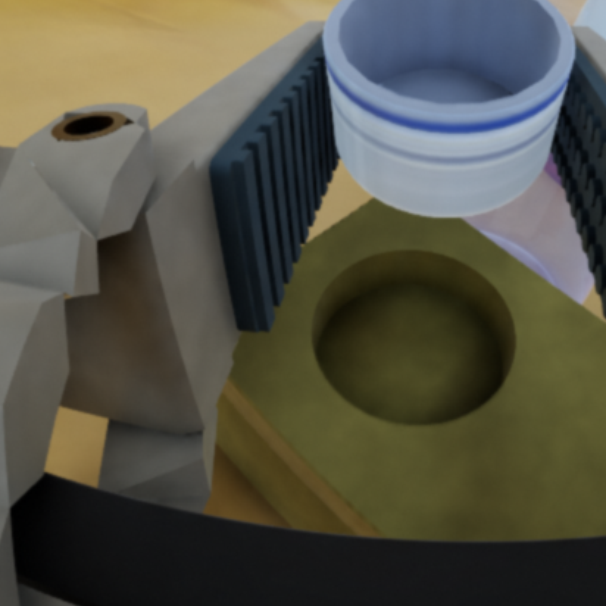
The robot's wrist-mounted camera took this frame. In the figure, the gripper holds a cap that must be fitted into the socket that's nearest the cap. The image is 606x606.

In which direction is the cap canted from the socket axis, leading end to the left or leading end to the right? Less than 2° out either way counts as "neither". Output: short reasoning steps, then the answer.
Leading end at (442, 137)
20 mm back along its center line: (449, 33)
If it were straight, that would be at (459, 28)
The difference has a component of 8.8 px to the left
At about 7.4 px/mm, that's 8.8 / 7.4 = 1.2 mm
Its rear end leans asin(1.2 / 20) = 3° that way, so its leading end points to the right
=> Right
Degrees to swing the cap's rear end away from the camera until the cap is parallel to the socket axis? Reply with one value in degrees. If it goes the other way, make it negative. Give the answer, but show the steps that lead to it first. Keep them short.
If it were straight, the cap would be seen about 48° from end-on
It's seen about 44° from end-on
Its rear end leans 48 - 44 = 4° nearer to the camera, so its leading end points further from the camera
=> 4
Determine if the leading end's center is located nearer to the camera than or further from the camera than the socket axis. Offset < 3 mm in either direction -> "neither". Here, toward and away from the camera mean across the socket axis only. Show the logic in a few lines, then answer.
Leading end at (442, 137), socket at (414, 330)
Gap along the axis ≈ 34.2 mm
Pushed straight in, it lands at (422, 265)
Its miss has a component of 65.9 px further from the camera
Scale that way ≈ 4.39 px/mm
Offset = 65.9 / 4.39 = 15.0 mm
=> Further
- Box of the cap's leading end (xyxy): [337, 70, 546, 222]
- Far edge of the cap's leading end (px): (452, 70)
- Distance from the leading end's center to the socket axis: 15.0 mm
